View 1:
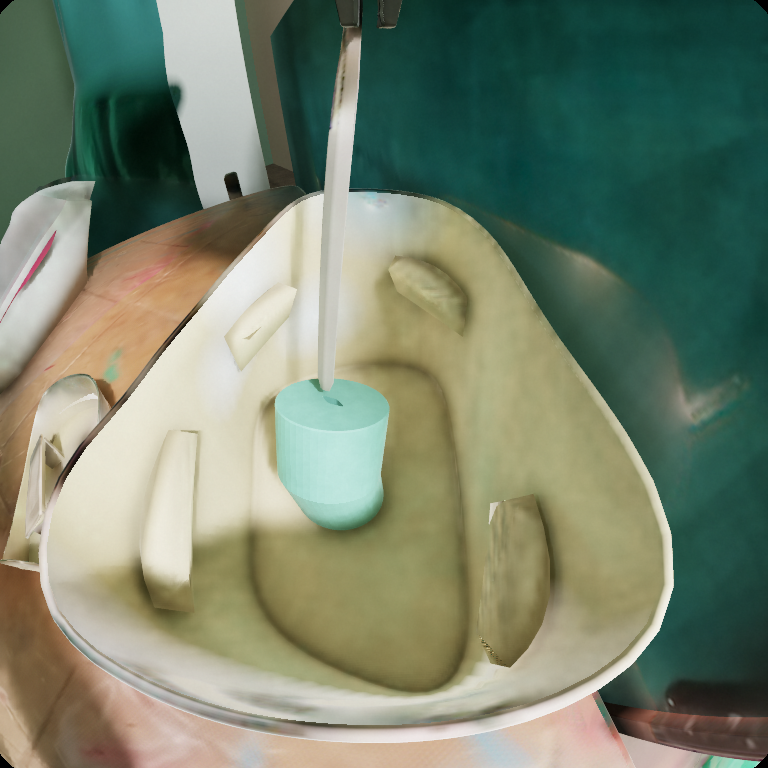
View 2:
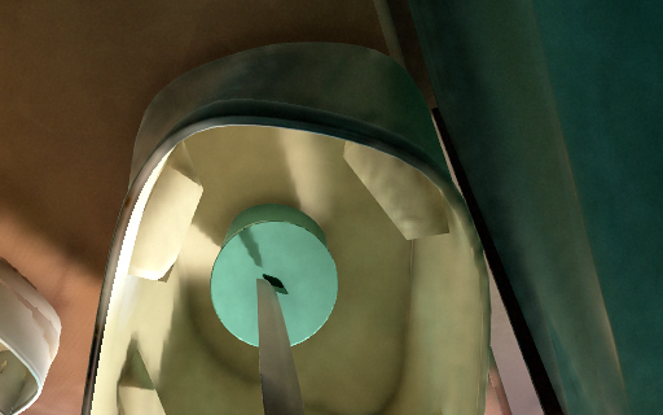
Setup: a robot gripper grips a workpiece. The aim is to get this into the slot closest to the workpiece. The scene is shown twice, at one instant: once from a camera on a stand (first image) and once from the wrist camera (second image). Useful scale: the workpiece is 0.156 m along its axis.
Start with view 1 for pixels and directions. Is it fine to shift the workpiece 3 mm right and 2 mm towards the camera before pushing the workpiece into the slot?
No. Tilt the workpiece's back end 8 deg away from the camera, pivoting on its leading end. Then make that move, and guide it straight in.
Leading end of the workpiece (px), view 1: [324, 389]
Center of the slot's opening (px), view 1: [332, 401]
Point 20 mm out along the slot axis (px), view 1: [335, 353]
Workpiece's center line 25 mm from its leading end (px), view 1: [326, 331]
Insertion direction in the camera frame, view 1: [-0.11, 0.91, 0.40]
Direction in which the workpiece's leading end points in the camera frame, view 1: [-0.10, 0.84, 0.53]
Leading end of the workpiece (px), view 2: [265, 282]
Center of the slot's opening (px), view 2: [275, 284]
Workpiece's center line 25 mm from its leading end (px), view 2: [268, 302]
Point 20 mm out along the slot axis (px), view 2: [278, 290]
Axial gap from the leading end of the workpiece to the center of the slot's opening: 4 mm
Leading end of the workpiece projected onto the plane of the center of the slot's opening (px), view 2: [265, 281]
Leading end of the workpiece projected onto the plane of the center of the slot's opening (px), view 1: [324, 398]
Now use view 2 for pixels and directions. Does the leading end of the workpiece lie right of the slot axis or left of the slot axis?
Left
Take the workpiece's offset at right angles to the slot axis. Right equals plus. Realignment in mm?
3 mm
